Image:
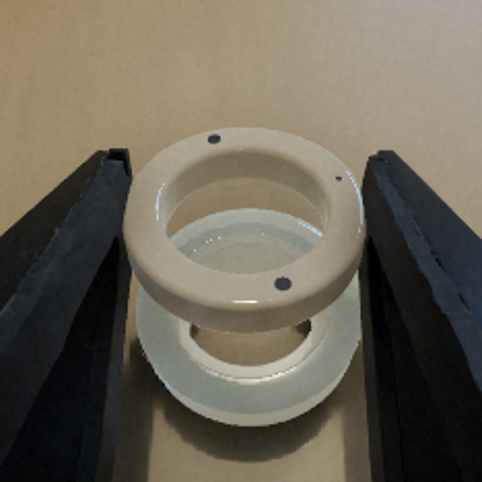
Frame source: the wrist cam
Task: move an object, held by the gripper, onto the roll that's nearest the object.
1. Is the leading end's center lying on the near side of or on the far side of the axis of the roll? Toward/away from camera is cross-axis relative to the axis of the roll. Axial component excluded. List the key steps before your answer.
Leading end at (245, 236), roll at (249, 302)
Gap along the axis ≈ 20.7 mm
Pushed straight on, it lands at (247, 284)
Its miss has a component of 18.3 px to the far side
Scale that way ≈ 4.69 px/mm
Offset = 18.3 / 4.69 = 3.9 mm
Final answer: Far side
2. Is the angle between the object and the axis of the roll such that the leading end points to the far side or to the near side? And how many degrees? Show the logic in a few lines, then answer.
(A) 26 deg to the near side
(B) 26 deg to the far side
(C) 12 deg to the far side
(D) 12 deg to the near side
Leading end at (245, 236)
10 mm back along its center line: (244, 196)
If it were straight, that would be at (243, 207)
The difference has a component of 11.4 px to the far side
At about 5.55 px/mm, that's 11.4 / 5.55 = 2.1 mm
Its tail end leans asin(2.1 / 10) = 12° that way, so its leading end points to the near side
Final answer: D
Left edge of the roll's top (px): (134, 304)
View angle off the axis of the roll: 21 deg
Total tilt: 12 deg
